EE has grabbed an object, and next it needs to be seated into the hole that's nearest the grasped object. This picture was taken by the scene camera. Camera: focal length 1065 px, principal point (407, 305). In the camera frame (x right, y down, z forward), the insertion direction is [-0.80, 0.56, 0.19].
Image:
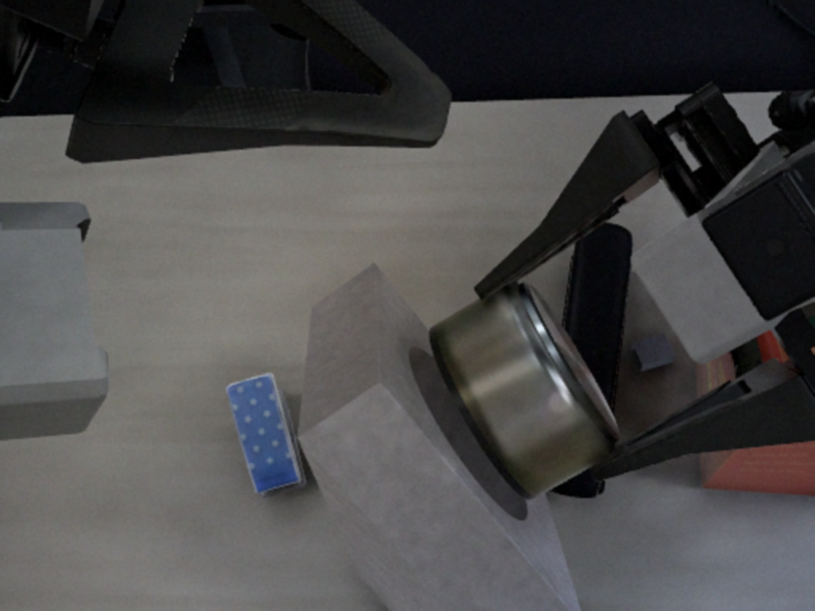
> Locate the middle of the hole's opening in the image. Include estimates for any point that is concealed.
(469, 431)

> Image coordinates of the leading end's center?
(482, 411)

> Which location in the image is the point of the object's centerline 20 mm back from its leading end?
(530, 383)

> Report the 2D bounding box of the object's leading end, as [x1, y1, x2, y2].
[428, 327, 533, 500]

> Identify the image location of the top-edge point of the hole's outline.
(413, 346)

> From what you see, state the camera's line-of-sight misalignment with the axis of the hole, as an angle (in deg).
78

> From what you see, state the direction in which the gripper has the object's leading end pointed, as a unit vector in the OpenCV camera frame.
[-0.84, 0.51, 0.19]

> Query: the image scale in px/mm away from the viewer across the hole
0.6

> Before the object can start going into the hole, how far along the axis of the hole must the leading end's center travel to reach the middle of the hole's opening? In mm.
6.4 mm

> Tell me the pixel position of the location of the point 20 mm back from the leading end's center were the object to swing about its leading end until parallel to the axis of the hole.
(528, 380)

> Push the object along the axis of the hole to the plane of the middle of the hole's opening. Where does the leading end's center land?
(467, 421)

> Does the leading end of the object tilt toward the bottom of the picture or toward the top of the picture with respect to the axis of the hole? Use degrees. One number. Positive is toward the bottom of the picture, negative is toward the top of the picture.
-4

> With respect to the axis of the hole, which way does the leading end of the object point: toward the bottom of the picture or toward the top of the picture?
Up

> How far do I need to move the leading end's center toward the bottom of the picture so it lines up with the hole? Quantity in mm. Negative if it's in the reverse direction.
3.3

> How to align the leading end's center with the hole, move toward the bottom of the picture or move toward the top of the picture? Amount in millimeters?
3.3 mm down

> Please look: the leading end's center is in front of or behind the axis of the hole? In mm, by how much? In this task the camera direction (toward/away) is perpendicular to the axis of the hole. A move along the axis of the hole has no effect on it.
Can't tell exactly from this view: somewhere between 1.0 mm behind and 13.0 mm behind. A closer look or another angle would help.
